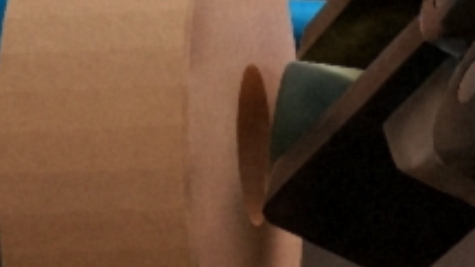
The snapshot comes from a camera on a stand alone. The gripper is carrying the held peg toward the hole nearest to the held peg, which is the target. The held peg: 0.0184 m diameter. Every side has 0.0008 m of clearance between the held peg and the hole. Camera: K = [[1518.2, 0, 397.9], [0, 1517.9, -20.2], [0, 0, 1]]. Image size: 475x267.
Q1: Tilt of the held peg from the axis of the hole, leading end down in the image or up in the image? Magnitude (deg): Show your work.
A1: Leading end at (276, 131)
10 mm back along its center line: (355, 142)
If it were straight, that would be at (354, 128)
The difference has a component of 14.5 px down in the image
At about 7.96 px/mm, that's 14.5 / 7.96 = 1.8 mm
Its back end leans asin(1.8 / 10) = 10° that way, so its leading end points up in the image
=> up, 10 deg

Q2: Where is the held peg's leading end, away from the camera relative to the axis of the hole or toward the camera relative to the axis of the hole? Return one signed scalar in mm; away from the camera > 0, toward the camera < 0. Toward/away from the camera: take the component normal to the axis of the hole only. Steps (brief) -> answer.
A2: Leading end at (276, 131), hole at (255, 144)
Gap along the axis ≈ 2.2 mm
Pushed straight in, it lands at (259, 132)
Its miss has a component of 5.0 px away from the camera
Scale that way ≈ 1.68 px/mm
Offset = 5.0 / 1.68 = 3.0 mm
=> 3.0

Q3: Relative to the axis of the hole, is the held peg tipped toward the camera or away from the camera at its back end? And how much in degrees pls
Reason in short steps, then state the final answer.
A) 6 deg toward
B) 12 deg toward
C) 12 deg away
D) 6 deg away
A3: If it were straight, the held peg would be seen about 79° from end-on
It's seen about 85° from end-on
Its back end leans 85 - 79 = 6° away from the camera, so its leading end points toward the camera
=> D
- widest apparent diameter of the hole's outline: 161 px
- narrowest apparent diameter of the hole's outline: 34 px
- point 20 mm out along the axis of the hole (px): (414, 136)
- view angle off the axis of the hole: 78 deg
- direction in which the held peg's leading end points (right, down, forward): [-0.99, -0.14, 0.03]
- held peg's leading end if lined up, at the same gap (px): (272, 143)
